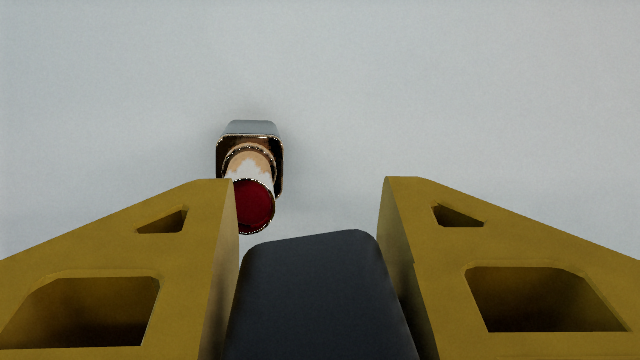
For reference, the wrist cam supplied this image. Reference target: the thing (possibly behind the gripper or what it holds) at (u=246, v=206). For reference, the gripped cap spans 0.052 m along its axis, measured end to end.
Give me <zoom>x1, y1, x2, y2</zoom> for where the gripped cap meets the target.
<zoom>160, 50, 470, 360</zoom>
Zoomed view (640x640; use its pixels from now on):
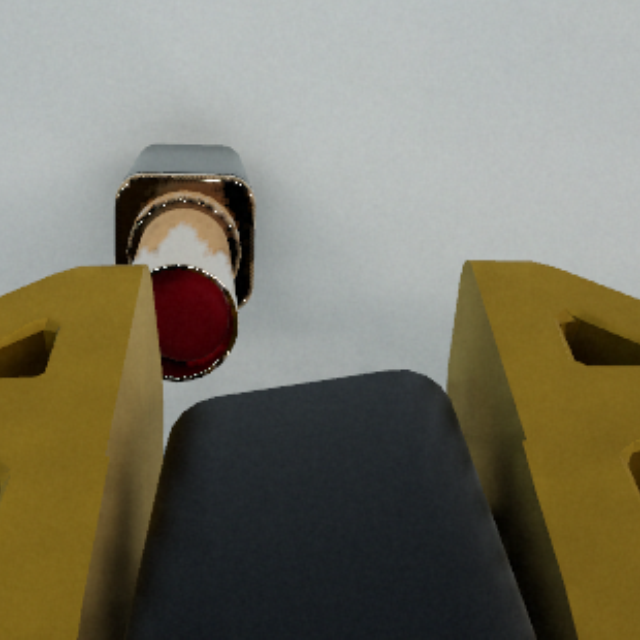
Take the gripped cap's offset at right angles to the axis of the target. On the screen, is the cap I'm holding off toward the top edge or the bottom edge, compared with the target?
bottom
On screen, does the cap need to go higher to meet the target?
Yes
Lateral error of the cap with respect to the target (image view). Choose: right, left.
Right
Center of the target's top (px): (177, 323)
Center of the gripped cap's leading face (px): (324, 515)
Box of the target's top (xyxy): [115, 262, 239, 383]
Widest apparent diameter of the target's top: 125 px
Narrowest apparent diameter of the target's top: 119 px
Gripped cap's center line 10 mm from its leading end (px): (332, 621)
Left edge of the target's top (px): (115, 325)
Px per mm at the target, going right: 13.4
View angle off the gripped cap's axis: 27 degrees
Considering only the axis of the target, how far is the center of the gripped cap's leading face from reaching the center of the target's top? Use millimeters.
Can't tell exactly when looking along the axis: probably 29 to 40 mm. A side view would settle it.
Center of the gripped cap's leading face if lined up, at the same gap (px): (166, 457)
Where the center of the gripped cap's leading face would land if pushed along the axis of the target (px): (284, 365)
